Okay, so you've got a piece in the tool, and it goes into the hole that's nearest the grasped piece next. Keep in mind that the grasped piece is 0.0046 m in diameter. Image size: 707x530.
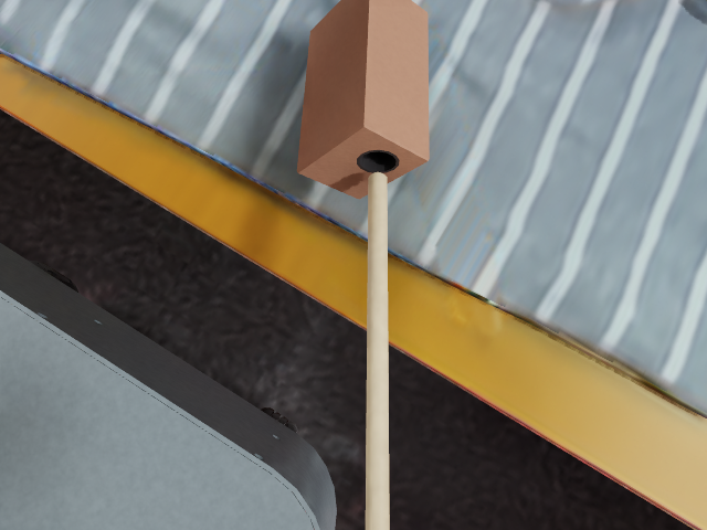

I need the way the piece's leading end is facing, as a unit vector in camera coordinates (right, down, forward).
[0.02, -0.93, 0.38]
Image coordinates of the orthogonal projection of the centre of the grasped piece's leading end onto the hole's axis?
(377, 171)
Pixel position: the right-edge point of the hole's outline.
(396, 162)
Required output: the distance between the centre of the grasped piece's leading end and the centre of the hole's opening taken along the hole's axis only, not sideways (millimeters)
2.6 mm
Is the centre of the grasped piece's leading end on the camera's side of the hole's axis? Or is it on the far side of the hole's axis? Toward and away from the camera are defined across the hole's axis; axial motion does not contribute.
Far side
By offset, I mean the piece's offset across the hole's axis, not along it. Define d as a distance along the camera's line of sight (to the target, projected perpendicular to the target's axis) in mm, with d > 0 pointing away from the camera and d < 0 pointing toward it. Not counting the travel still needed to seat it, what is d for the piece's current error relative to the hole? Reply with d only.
1.6
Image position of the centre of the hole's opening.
(377, 162)
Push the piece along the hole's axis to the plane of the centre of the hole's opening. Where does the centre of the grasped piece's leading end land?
(377, 165)
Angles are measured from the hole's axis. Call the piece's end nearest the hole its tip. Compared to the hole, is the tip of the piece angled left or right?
Left.
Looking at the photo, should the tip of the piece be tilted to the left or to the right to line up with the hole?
To the right.
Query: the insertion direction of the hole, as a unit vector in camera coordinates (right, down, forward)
[0.04, -0.93, 0.37]
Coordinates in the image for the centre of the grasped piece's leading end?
(377, 174)
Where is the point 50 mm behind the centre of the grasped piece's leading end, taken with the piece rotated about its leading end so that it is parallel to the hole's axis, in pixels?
(371, 383)
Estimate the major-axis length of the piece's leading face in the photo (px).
19 px
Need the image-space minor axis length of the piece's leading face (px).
10 px
